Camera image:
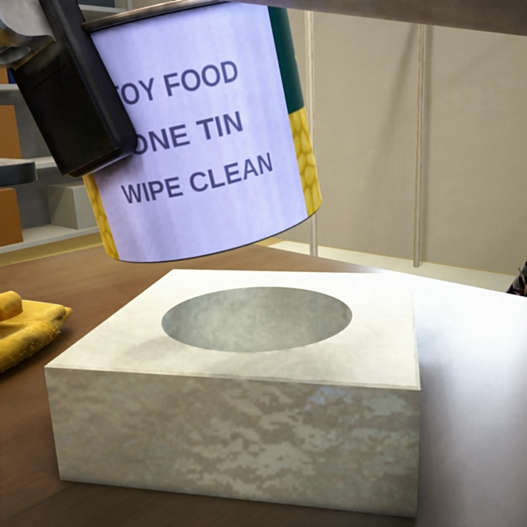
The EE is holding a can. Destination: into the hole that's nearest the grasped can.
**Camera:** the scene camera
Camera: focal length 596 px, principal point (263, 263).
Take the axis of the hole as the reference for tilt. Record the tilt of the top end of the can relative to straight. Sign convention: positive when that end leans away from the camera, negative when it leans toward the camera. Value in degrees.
-4°
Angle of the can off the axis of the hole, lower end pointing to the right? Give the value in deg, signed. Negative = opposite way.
+10
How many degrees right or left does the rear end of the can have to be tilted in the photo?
10° right.
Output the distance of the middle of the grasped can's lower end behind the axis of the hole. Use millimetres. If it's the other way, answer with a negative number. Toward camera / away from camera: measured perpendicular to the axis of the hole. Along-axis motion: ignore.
-20.0
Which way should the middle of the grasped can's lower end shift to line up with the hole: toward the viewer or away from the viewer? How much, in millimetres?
20.0 mm away
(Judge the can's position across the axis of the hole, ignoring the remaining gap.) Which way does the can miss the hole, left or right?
left
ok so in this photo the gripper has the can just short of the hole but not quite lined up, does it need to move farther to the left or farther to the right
farther to the right
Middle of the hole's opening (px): (256, 314)
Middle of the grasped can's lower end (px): (214, 222)
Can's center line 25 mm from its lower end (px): (193, 136)
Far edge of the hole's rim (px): (253, 286)
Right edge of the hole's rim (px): (350, 309)
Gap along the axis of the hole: 36.0 mm
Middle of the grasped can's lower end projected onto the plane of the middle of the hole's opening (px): (221, 338)
